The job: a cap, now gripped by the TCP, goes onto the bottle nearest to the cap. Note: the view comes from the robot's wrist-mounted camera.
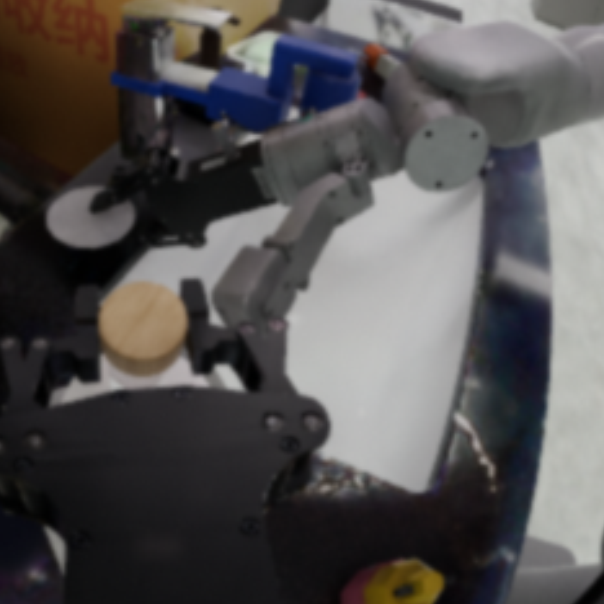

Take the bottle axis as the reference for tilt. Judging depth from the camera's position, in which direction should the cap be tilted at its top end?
Away from the camera's position

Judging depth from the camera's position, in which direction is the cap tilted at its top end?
Toward the camera's position

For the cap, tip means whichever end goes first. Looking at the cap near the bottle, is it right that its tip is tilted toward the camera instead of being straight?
No

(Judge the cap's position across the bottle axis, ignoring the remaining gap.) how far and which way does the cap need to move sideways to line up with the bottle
1.7 mm left

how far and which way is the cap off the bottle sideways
1.7 mm right

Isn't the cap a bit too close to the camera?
Yes

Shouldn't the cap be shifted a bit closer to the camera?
No

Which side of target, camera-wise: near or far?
Near.
